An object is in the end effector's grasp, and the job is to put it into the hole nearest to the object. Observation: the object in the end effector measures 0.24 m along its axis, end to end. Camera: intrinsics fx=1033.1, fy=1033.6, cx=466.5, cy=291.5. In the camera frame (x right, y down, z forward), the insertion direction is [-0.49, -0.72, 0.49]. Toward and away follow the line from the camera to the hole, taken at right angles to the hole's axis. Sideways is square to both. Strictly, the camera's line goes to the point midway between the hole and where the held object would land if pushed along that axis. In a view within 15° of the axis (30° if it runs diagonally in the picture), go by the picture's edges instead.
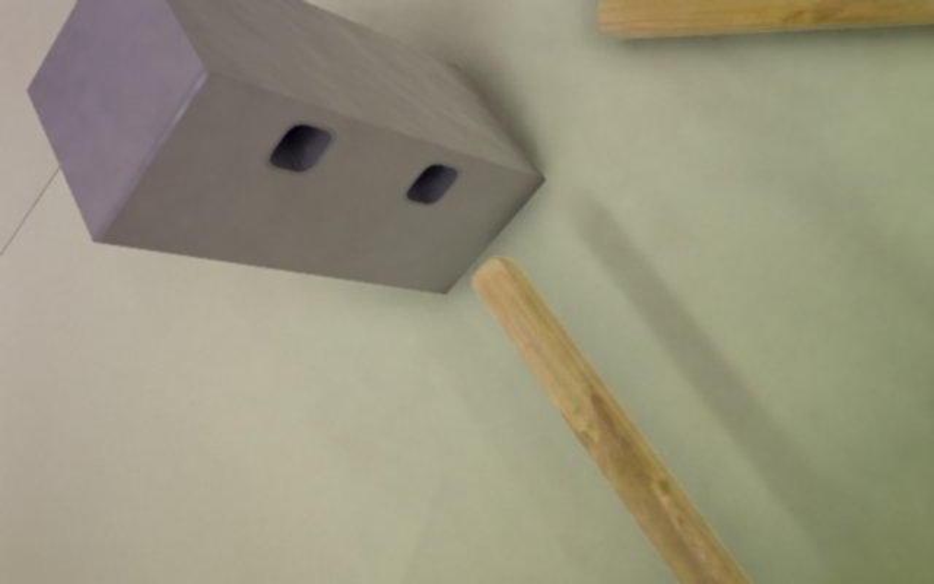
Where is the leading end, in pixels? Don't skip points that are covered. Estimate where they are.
x=489, y=267

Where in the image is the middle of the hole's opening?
x=432, y=184

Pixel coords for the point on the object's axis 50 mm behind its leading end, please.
x=664, y=513

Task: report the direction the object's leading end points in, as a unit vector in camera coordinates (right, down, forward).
[-0.51, -0.73, 0.45]

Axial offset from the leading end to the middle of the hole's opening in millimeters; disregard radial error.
26 mm

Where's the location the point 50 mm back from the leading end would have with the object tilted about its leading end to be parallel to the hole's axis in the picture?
x=659, y=512

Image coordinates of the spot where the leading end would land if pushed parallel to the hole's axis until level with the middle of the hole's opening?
x=417, y=164

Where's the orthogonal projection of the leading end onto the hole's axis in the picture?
x=502, y=285

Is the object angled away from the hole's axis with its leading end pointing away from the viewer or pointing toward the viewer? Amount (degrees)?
toward, 2.4°

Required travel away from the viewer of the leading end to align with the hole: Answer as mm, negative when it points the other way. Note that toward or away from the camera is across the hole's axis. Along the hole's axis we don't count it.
8

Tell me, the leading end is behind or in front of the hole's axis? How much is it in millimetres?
in front, 8 mm
